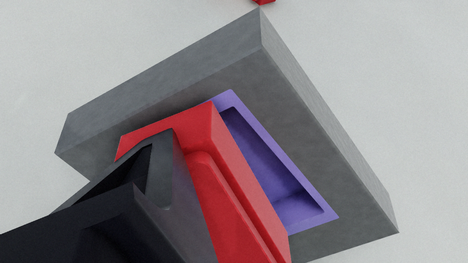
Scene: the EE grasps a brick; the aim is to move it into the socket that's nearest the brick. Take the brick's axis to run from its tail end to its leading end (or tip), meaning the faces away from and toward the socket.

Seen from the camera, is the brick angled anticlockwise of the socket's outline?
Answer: No

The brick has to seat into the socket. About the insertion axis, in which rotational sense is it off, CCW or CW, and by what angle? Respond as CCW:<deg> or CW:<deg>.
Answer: CW:8

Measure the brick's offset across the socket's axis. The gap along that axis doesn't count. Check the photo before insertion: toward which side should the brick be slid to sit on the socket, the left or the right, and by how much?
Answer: The right, 11.7 mm

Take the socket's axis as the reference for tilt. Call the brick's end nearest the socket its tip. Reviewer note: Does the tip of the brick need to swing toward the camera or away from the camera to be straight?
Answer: The tip needs to swing 9° toward the camera.

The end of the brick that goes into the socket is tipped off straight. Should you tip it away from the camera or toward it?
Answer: toward

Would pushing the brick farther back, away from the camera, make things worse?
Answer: No

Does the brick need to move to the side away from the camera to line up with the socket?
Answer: Yes

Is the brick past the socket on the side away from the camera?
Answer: No
